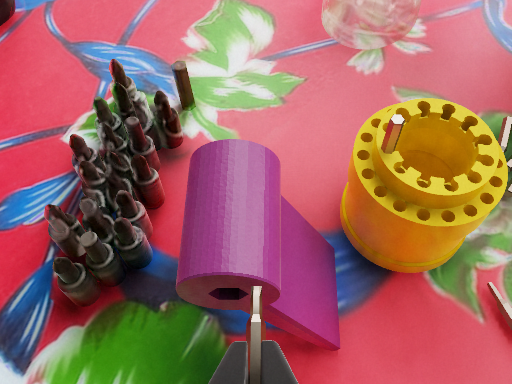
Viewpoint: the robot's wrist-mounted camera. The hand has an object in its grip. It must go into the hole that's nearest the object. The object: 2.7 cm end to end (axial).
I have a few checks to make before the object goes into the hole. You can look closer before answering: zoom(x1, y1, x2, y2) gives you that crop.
zoom(190, 194, 380, 384)
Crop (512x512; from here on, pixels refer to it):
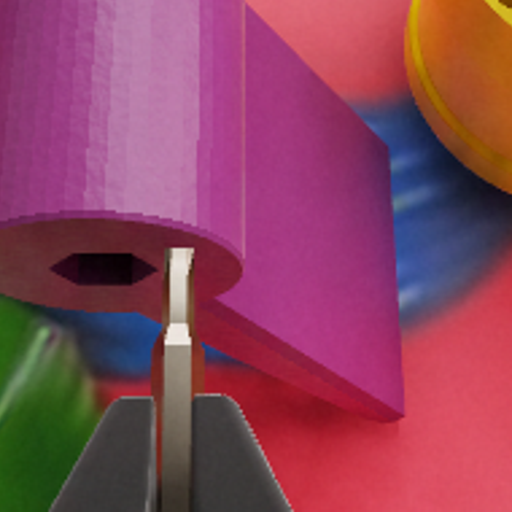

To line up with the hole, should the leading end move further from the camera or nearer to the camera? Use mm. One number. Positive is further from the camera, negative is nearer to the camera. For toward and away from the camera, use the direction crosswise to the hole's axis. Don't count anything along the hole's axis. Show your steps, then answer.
Leading end at [179, 249], hole at [103, 269]
Gap along the axis ≈ 0.6 mm
Pushed straight in, it lands at [179, 242]
Its miss has a component of 29.4 px nearer to the camera
Scale that way ≈ 3.75 px/mm
Offset = 29.4 / 3.75 = 7.8 mm
Answer: 7.8

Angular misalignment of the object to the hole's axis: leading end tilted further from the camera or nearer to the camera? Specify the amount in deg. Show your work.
Leading end at [179, 249]
20 mm back along its center line: [176, 485]
If it were straight, that would be at [173, 484]
The difference has a component of 1.0 px further from the camera
At about 2.45 px/mm, that's 1.0 / 2.45 = 0.4 mm
Its rear end leans asin(0.4 / 20) = 1° that way, so its leading end points nearer to the camera
Answer: 1° nearer

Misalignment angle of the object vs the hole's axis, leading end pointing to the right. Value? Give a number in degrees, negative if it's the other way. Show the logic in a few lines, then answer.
Leading end at [179, 249]
20 mm back along its center line: [176, 485]
If it were straight, that would be at [173, 484]
The difference has a component of 3.0 px to the right
At about 12.3 px/mm, that's 3.0 / 12.3 = 0.2 mm
Its rear end leans asin(0.2 / 20) = 1° that way, so its leading end points to the left
Answer: -1

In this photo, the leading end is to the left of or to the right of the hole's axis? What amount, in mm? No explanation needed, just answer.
6.9 mm right

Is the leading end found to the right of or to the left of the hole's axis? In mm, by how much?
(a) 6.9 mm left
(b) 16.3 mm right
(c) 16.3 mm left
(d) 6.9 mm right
d

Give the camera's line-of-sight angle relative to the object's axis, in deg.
71

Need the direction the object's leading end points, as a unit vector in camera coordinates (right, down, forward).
[0.01, -0.87, 0.49]

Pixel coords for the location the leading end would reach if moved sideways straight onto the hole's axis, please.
[102, 275]
